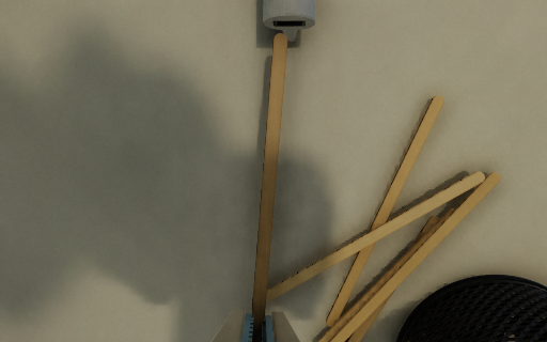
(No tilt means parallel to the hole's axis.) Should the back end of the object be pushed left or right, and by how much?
Right, 3.7°
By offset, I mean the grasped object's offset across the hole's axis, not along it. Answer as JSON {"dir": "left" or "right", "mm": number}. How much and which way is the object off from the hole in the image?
{"dir": "left", "mm": 2.7}
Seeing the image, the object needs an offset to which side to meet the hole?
The right
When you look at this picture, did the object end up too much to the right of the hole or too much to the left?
left
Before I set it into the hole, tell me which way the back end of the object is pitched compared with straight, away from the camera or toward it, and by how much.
Toward the camera by 4.4°
